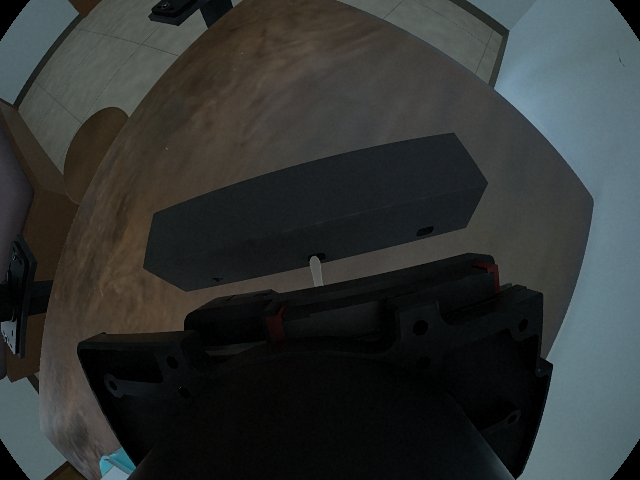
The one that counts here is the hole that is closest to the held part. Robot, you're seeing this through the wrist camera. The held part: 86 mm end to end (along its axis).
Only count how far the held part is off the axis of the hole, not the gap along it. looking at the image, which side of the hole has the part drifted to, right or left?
left
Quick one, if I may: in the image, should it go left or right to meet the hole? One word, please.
right
